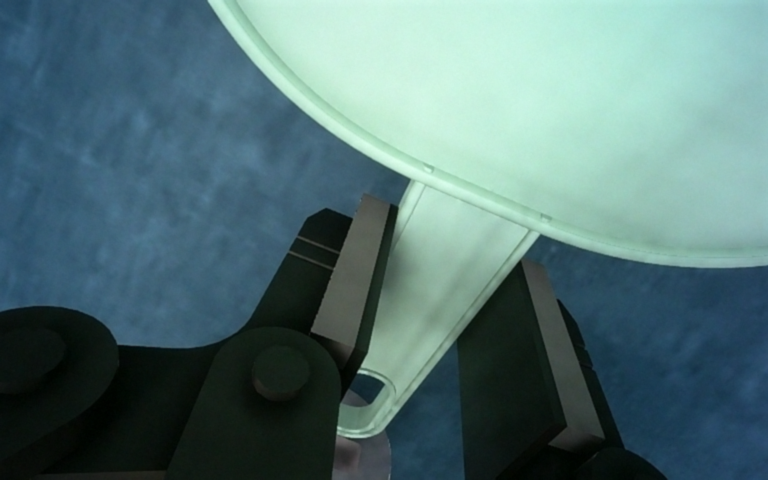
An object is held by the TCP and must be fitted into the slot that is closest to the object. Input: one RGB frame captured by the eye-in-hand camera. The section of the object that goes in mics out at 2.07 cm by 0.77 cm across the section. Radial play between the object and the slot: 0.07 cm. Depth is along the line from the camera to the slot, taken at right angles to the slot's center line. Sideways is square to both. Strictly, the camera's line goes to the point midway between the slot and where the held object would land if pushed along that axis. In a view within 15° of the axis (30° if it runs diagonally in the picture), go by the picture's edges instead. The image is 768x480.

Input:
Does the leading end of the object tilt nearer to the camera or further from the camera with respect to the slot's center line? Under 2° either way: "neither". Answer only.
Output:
neither
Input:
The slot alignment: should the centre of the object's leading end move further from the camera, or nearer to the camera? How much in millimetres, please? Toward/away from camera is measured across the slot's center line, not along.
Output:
nearer, 3.4 mm
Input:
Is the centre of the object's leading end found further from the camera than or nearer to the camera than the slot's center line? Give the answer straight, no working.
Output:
further
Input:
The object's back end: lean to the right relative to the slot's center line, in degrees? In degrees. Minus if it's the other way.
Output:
+1
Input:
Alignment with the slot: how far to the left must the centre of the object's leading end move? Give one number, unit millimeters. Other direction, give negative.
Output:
+0.6
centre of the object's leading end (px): (338, 422)
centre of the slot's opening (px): (321, 446)
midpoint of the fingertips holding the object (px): (430, 286)
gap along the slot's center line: 8.3 mm
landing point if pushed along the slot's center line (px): (329, 437)
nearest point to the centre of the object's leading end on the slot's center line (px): (330, 431)
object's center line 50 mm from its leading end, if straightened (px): (411, 298)
